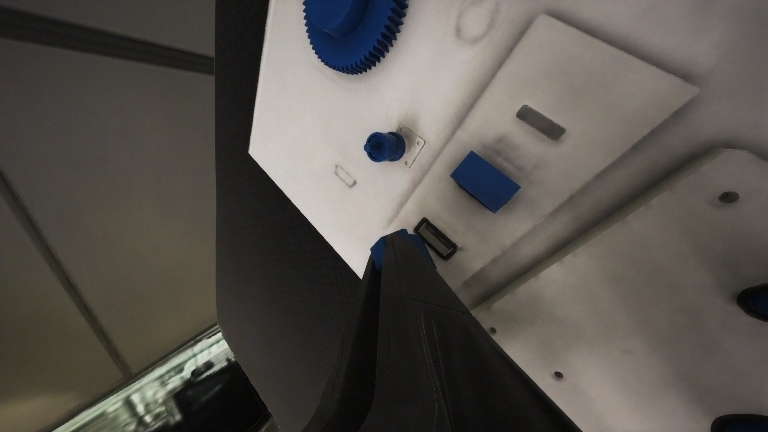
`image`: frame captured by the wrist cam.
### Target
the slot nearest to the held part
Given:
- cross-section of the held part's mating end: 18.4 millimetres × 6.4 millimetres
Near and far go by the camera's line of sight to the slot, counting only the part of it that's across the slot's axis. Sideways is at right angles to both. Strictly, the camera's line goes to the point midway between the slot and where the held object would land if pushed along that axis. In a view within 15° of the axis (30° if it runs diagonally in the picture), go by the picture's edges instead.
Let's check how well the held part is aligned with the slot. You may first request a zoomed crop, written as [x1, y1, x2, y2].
[320, 200, 470, 350]
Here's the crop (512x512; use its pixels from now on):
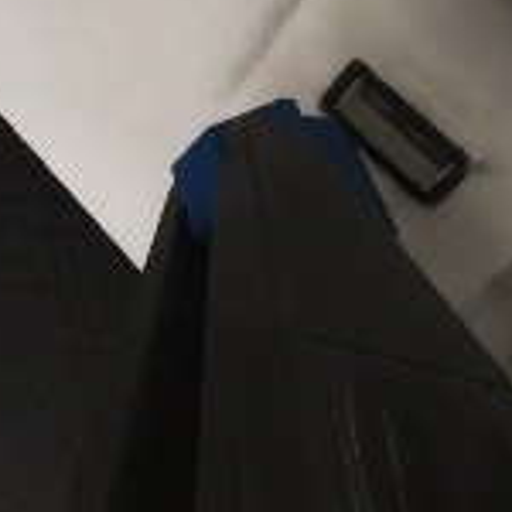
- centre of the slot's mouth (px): (391, 134)
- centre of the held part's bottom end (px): (354, 186)
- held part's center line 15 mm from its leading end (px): (274, 184)
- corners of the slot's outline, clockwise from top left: (357, 75), (455, 164), (424, 195), (331, 107)
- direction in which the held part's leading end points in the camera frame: [0.78, 0.12, 0.61]
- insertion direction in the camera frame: [0.56, -0.26, 0.79]
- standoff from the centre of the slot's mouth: 16 mm
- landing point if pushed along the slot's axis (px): (396, 146)
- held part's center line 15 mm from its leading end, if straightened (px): (303, 235)
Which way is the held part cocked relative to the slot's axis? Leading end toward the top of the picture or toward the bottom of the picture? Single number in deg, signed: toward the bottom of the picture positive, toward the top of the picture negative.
28
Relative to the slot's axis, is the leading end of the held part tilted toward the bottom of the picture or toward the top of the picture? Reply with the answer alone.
down
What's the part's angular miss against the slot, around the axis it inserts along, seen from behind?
6 degrees clockwise
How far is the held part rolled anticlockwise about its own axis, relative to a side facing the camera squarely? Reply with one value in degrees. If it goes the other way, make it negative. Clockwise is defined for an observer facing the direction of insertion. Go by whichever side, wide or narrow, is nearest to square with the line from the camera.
32
